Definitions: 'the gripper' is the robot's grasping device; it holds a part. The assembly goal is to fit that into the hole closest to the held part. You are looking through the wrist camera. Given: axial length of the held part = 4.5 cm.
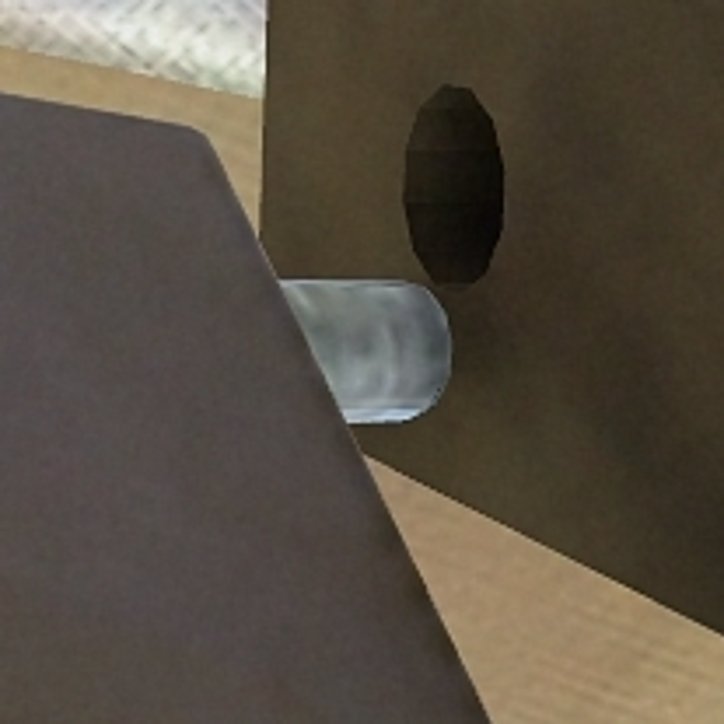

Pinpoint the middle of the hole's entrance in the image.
[452, 188]

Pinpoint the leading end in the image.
[415, 349]

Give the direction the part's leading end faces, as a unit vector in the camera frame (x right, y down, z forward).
[0.85, 0.00, 0.53]

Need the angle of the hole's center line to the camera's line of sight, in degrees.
61°

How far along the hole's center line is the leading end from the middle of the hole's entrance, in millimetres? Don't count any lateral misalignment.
1.8 mm

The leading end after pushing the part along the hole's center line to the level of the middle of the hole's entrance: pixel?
[462, 347]

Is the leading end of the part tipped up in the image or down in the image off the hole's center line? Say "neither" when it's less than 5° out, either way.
neither

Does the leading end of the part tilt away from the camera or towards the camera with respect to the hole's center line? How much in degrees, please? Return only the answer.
Away, 10°

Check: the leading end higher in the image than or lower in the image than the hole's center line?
Lower
